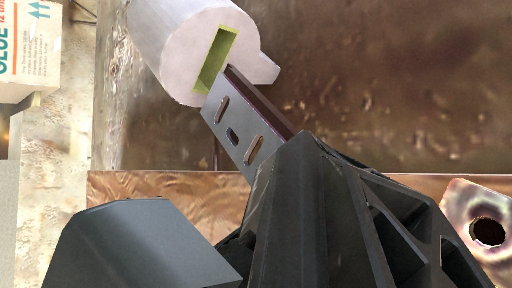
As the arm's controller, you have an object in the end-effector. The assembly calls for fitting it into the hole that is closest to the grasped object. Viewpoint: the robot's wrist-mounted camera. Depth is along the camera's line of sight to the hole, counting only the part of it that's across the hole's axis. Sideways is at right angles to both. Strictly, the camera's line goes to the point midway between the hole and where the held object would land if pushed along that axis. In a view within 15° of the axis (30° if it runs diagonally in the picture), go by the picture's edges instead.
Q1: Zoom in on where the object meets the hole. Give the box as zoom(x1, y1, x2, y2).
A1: zoom(90, 10, 290, 210)
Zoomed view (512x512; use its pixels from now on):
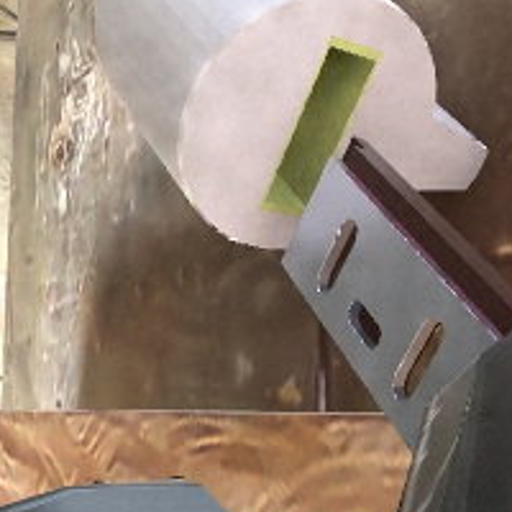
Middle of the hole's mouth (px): [317, 132]
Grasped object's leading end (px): [321, 202]
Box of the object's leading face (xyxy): [281, 137, 363, 267]
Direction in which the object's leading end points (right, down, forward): [-0.47, -0.58, 0.67]
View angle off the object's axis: 37 degrees
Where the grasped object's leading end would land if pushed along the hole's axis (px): [292, 167]
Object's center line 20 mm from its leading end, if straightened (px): [387, 279]
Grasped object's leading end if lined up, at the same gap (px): [349, 166]
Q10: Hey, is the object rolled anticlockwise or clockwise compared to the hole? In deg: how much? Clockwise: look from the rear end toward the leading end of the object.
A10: 2 degrees clockwise
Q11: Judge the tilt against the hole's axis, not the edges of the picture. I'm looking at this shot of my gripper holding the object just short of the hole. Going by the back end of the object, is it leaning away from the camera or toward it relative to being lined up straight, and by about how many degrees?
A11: Toward the camera, 8°
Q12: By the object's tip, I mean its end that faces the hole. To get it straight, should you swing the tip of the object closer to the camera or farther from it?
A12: closer
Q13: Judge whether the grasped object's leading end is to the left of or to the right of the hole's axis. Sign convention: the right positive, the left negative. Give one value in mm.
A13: -6.8
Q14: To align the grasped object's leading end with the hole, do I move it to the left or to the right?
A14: Right
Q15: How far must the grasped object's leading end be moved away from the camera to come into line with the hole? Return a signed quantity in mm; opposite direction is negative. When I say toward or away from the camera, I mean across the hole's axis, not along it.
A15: -1.7
